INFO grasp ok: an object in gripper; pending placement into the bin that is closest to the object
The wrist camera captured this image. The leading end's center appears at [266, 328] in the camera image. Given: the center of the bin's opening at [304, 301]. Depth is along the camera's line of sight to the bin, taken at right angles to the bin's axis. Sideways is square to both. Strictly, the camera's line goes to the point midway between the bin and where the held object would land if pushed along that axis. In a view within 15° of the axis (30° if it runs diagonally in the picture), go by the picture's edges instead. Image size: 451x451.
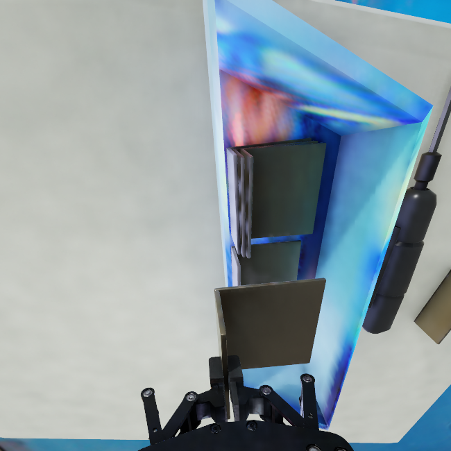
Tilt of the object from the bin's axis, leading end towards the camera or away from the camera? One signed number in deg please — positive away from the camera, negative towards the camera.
-1

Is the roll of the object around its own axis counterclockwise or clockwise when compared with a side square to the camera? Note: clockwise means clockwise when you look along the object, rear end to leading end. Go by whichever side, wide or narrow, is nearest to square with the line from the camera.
clockwise
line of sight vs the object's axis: 47 degrees
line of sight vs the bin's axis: 44 degrees
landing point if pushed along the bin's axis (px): [258, 304]
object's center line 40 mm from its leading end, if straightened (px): [283, 376]
